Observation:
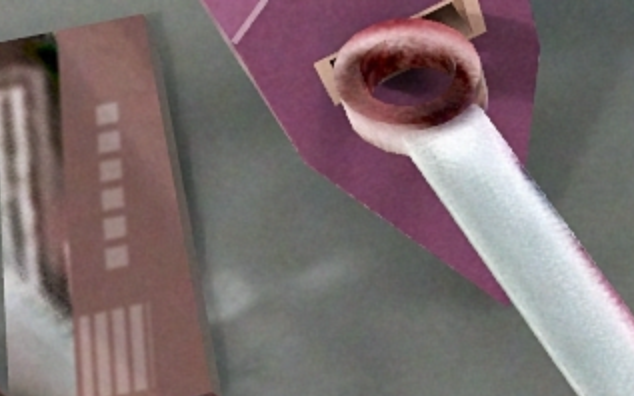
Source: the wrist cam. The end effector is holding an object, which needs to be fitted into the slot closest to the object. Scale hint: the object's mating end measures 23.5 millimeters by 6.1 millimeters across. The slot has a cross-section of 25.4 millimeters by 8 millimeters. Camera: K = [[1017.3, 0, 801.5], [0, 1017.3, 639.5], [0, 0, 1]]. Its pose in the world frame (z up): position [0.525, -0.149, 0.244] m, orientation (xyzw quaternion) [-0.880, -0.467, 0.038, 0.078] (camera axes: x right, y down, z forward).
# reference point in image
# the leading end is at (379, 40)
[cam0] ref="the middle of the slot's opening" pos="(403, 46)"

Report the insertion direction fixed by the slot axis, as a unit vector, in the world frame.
[-1.00, 0.00, 0.00]
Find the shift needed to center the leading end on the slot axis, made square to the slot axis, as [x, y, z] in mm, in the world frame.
[0.0, 3.4, -5.2]
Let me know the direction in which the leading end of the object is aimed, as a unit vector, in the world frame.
[-0.99, -0.01, -0.10]
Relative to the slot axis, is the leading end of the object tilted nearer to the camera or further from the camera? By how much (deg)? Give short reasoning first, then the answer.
Leading end at (379, 40)
50 mm back along its center line: (528, 245)
If it were straight, that would be at (534, 266)
The difference has a component of 18.9 px nearer to the camera
At about 3.74 px/mm, that's 18.9 / 3.74 = 5.1 mm
Its rear end leans asin(5.1 / 50) = 6° that way, so its leading end points further from the camera
Answer: 6 degrees further
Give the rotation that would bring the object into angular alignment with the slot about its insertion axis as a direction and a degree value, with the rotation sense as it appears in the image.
anticlockwise 5 deg
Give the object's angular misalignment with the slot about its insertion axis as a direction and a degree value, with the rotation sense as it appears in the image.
clockwise 5 deg
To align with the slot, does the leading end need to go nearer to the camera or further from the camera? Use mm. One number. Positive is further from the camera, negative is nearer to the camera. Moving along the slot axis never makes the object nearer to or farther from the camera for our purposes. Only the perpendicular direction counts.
5.5
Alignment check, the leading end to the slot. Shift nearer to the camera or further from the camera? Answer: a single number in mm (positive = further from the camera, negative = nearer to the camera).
5.5
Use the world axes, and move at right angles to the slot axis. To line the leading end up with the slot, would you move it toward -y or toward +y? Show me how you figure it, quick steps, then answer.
Move to the right ≈ 2.8 mm, along [0.00, 0.99, 0.10]
Move further from the camera ≈ 5.5 mm, along [0.00, 0.10, -0.99]
y: 2.8 × 0.99 + 5.5 × 0.1 = 3.3 mm
Answer: +y
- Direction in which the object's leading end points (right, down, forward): [-0.57, -0.79, 0.24]
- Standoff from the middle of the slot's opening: 1.6 mm
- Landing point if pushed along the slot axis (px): (374, 33)
